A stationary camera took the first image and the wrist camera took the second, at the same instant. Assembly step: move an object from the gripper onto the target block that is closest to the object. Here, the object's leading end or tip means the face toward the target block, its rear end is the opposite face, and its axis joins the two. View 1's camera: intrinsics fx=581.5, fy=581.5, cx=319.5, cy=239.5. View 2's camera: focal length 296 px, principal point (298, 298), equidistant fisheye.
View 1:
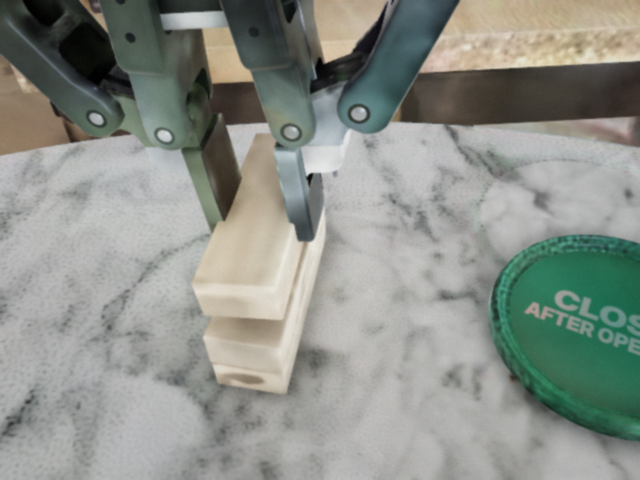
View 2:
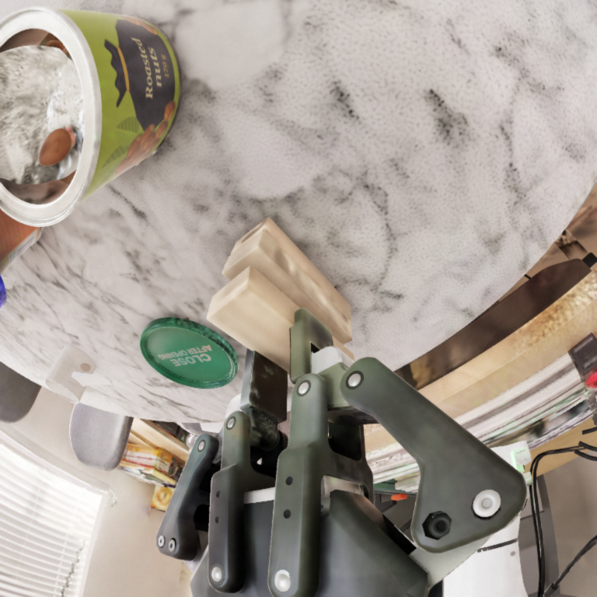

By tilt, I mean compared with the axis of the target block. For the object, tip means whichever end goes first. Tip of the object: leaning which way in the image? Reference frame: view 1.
Right
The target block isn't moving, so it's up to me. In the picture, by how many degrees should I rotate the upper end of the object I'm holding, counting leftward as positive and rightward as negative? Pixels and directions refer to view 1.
-5.2°
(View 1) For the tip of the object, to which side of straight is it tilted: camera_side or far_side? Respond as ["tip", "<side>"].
["tip", "camera_side"]
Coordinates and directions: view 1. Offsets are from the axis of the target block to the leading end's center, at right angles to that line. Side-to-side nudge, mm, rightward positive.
-1.5 mm
